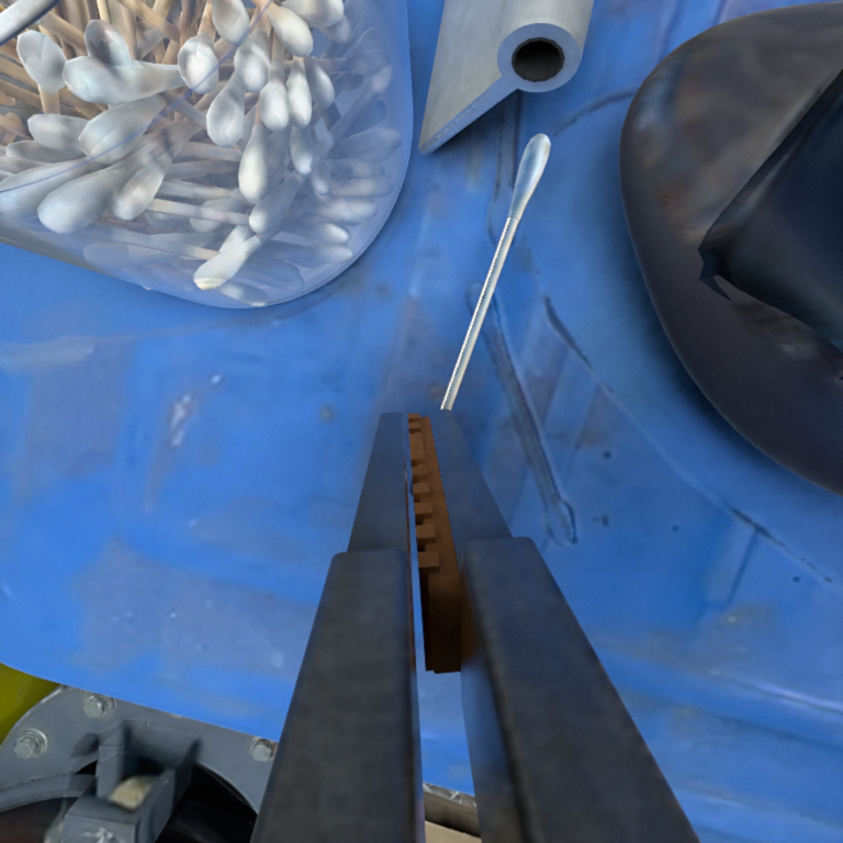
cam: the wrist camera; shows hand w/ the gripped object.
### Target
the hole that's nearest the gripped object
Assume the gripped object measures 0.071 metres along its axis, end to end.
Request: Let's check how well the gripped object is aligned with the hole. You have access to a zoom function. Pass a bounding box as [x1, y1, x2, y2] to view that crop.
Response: [370, 0, 750, 380]
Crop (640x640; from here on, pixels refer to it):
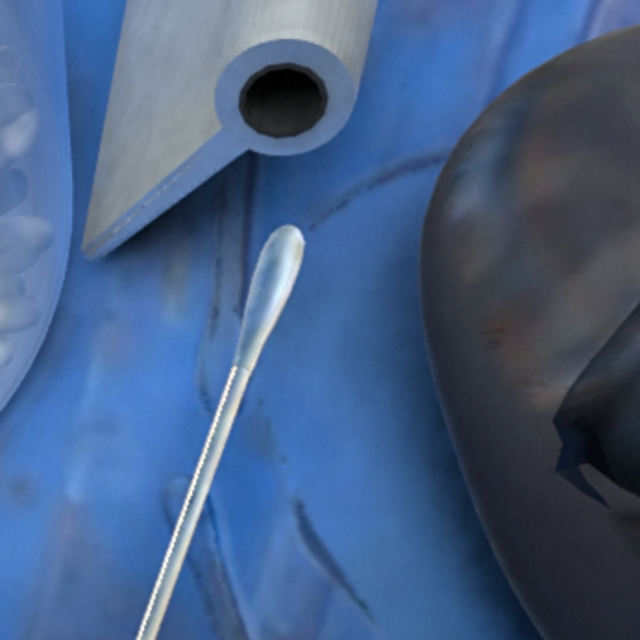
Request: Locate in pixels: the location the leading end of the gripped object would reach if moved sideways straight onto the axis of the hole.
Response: (268, 169)
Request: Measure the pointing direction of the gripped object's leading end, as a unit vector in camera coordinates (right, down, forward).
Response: [0.32, -0.94, -0.13]
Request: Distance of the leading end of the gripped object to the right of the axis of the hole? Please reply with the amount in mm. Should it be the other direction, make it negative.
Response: 3
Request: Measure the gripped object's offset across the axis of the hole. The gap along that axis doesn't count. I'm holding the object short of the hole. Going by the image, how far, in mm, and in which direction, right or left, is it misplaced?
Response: 3 mm, right
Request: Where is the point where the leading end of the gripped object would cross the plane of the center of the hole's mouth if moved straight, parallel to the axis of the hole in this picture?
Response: (303, 171)
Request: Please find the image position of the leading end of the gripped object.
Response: (291, 230)
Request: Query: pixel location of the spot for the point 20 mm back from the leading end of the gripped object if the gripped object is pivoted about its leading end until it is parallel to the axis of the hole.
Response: (249, 421)
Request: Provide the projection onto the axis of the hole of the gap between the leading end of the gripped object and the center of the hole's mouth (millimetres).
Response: 6
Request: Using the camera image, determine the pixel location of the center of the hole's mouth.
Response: (282, 103)
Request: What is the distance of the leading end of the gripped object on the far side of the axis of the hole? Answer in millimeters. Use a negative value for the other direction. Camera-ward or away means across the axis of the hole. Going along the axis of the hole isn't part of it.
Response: 8
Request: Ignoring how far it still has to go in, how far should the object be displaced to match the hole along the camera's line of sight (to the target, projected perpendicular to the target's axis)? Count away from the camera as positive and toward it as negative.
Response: -8 mm
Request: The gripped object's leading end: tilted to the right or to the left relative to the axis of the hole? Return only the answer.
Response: Right
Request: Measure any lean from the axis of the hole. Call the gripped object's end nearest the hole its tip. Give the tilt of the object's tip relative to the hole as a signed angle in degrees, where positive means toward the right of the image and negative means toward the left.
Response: +8°
